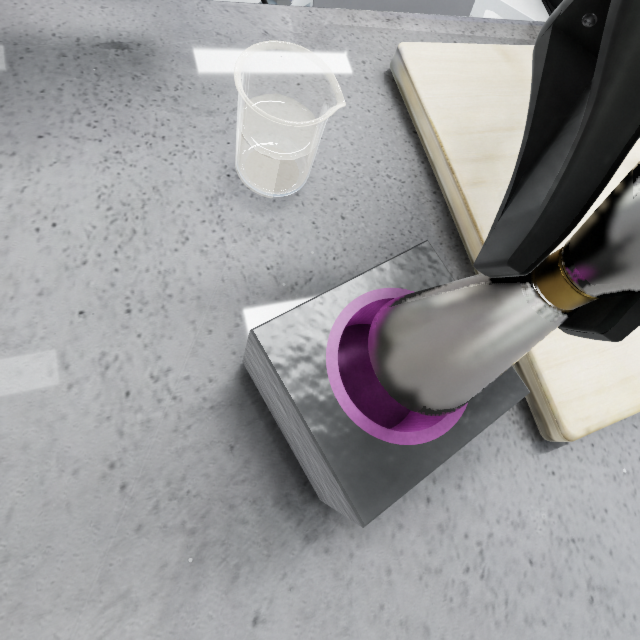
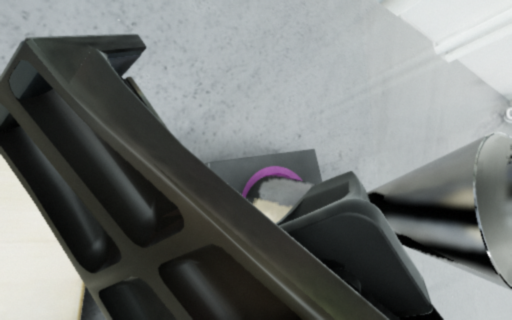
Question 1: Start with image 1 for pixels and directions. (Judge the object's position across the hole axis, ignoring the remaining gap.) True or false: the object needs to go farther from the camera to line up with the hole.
False
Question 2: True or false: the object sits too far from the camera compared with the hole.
True
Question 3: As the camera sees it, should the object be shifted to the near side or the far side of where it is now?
the near side
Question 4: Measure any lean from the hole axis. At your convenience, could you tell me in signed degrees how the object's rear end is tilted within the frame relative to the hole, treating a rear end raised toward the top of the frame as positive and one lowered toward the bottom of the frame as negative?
+3°
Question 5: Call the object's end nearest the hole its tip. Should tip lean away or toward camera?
away
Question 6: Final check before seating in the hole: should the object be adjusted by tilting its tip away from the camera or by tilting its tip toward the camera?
It should be adjusted by tilting its tip 5° away from the camera.
